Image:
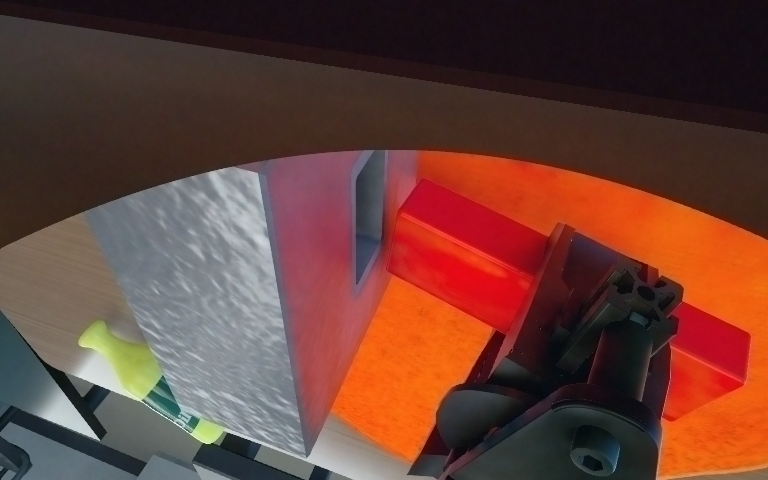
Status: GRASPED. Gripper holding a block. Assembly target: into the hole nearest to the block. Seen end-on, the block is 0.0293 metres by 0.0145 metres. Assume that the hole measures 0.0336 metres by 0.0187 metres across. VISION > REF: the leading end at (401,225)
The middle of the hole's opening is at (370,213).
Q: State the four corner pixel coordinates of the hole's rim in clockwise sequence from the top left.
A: (386,132), (381,238), (356,287), (355,178)
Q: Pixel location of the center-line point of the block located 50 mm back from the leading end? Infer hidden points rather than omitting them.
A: (570,311)
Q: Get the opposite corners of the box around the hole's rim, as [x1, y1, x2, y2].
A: [355, 132, 386, 287]
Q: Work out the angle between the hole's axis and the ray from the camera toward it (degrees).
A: 75°
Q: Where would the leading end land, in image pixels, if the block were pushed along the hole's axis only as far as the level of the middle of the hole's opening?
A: (388,222)
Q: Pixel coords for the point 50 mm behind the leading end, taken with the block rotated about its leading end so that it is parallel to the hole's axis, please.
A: (585,274)
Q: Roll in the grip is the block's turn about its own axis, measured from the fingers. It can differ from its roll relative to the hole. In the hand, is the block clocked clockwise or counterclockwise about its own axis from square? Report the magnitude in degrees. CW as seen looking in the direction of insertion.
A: Counterclockwise, 8°
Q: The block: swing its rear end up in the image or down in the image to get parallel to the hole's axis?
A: Up
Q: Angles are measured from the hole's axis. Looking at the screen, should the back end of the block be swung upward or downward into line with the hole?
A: upward
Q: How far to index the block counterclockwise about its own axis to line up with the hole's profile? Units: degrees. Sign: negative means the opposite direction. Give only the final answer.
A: -8
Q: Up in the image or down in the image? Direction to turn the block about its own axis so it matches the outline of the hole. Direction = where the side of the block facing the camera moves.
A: Up
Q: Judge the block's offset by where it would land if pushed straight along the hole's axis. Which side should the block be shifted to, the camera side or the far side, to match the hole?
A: The camera side, 22.4 mm.
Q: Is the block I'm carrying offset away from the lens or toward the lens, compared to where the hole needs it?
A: It's offset away from the lens.
